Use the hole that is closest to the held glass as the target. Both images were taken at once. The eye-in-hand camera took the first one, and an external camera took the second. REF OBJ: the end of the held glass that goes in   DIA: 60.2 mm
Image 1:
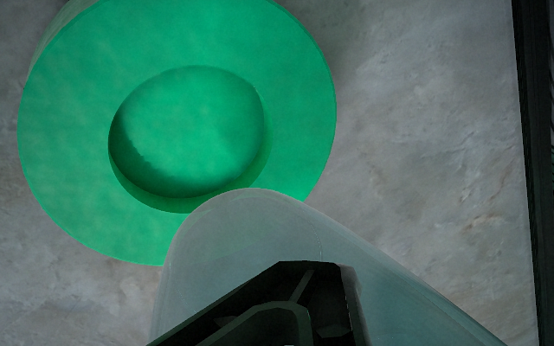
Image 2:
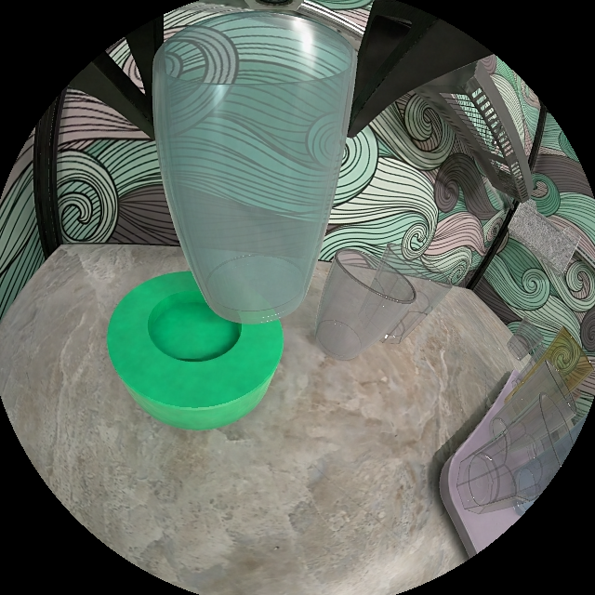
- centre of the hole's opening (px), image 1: x=195, y=145
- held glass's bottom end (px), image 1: x=246, y=259
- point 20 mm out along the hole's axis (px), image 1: x=207, y=171
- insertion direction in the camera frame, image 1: [-0.34, -0.50, 0.80]
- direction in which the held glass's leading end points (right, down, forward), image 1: [-0.26, -0.29, 0.92]
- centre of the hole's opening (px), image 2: x=194, y=321
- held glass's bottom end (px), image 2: x=255, y=288
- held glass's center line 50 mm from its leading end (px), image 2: x=251, y=198
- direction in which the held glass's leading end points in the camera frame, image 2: [-0.06, 0.78, 0.63]
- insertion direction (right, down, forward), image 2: [-0.30, 0.77, 0.56]
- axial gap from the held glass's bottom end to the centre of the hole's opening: 31 mm
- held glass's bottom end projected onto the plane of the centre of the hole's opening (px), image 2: x=247, y=327
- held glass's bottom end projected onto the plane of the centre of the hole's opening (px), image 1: x=224, y=211
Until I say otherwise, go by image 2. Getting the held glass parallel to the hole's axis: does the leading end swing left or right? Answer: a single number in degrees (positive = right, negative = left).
-15
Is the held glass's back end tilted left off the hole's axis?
yes
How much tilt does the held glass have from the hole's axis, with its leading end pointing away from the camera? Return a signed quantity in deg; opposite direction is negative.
0
